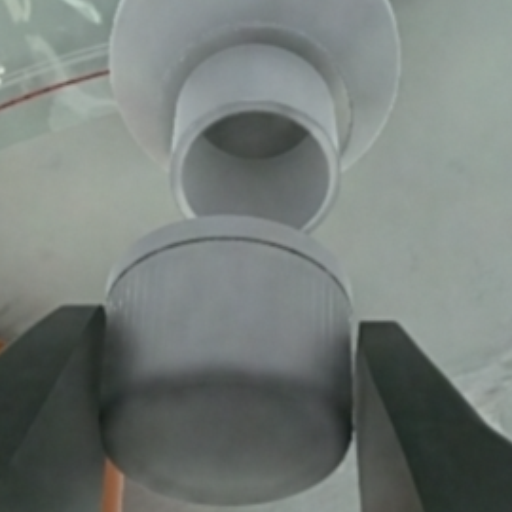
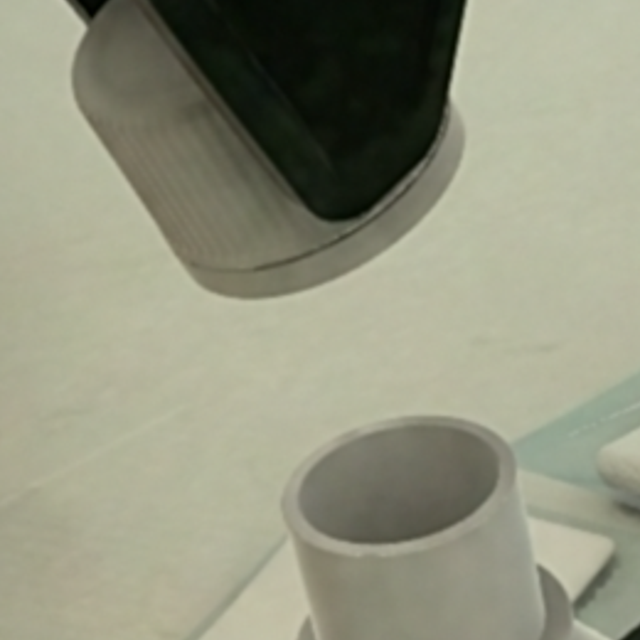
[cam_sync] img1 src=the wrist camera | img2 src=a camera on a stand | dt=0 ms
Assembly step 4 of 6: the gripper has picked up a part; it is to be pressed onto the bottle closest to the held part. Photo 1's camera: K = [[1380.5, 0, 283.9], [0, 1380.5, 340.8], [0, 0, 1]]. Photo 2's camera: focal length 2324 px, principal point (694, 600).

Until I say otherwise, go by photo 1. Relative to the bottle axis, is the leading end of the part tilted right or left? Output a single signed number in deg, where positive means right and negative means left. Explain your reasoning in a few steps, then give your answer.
Leading end at (229, 298)
20 mm back along its center line: (225, 442)
If it were straight, that would be at (226, 402)
The difference has a component of 1.7 px left
At about 9.57 px/mm, that's 1.7 / 9.57 = 0.2 mm
Its tail end leans asin(0.2 / 20) = 1° that way, so its leading end points right
Answer: 1
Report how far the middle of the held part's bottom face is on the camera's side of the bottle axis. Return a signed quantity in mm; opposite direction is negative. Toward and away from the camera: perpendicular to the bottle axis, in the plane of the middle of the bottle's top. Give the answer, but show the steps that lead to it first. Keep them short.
Photo 1: leading end at (229, 298), bottle at (255, 178)
Photo 2: leading end at (322, 188), bottle at (398, 481)
Let g be the gap along the axis, d the offset away from photo 1's camera, and s the offset to the right in photo 1
s ≈ -3.0 mm
In photo 1 it looks 13.8 mm out along the axis: 0.46 g + 0.89 d + 0.02 s = 13.8
In photo 2 it looks 26.8 mm out along the axis: 0.83 g - 0.21 d - 0.52 s = 26.8
Solving: g = 30.4 mm, d = -0.1 mm
Answer: 0.1
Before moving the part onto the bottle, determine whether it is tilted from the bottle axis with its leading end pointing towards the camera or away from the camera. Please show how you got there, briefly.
If it were straight, the part would be seen about 32° from end-on
It's seen about 50° from end-on
Its tail end leans 50 - 32 = 18° away from the camera, so its leading end points towards the camera
Answer: towards
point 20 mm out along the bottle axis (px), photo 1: (255, 254)
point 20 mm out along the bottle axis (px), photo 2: (358, 303)
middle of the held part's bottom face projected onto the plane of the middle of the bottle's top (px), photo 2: (386, 466)
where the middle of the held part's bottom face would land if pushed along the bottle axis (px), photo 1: (232, 176)
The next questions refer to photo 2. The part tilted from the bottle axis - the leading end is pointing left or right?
right
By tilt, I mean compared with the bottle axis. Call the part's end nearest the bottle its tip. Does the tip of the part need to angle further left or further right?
Further left
